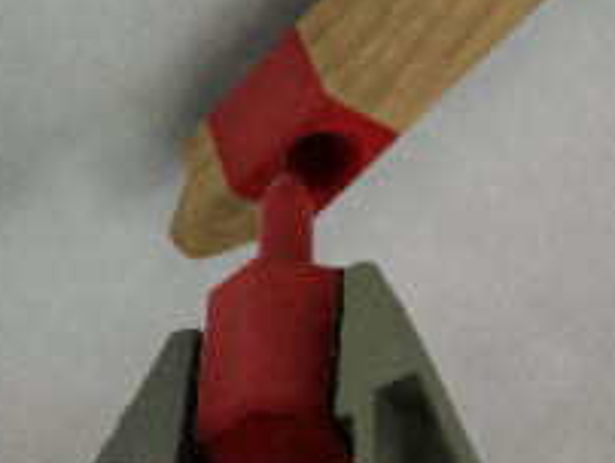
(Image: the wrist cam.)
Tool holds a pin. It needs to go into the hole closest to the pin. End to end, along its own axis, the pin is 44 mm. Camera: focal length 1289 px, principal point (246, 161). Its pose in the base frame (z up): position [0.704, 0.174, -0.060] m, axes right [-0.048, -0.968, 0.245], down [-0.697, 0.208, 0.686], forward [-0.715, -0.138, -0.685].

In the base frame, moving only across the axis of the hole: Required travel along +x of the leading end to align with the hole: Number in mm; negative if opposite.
-3.9

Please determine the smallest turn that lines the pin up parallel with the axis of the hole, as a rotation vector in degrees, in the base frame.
[16, -4, 0]

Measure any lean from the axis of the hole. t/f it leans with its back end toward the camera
true

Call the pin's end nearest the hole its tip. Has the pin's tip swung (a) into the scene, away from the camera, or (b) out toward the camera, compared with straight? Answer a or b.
a

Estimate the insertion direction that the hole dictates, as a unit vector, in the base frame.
[0.00, 0.00, -1.00]

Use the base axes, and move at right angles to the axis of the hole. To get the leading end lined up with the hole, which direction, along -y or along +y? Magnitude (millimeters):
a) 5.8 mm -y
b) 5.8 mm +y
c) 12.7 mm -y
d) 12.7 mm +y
a

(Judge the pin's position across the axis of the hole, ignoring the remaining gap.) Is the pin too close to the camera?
Yes.

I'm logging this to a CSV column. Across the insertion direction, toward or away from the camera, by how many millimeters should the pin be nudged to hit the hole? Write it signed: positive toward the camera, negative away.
-5.1

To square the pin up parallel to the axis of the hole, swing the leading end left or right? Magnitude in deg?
Left, 15 degrees

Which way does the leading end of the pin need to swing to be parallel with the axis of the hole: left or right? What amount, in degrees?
Left, 15 degrees

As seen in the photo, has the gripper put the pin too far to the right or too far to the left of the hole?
It has put it too far to the left.

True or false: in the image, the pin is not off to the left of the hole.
False

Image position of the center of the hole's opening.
(318, 164)

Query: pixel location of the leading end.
(287, 179)

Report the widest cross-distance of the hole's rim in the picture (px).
83 px

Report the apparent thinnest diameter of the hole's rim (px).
55 px

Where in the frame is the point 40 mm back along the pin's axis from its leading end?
(281, 425)

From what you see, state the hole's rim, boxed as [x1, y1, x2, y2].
[278, 133, 357, 193]

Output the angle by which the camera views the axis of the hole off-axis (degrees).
48 degrees

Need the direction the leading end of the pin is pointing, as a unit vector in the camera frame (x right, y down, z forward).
[0.04, -0.67, 0.74]

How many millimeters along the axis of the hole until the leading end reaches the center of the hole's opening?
5.0 mm

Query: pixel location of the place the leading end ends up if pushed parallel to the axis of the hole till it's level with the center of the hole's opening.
(277, 153)

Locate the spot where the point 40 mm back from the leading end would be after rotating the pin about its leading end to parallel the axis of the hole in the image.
(382, 426)
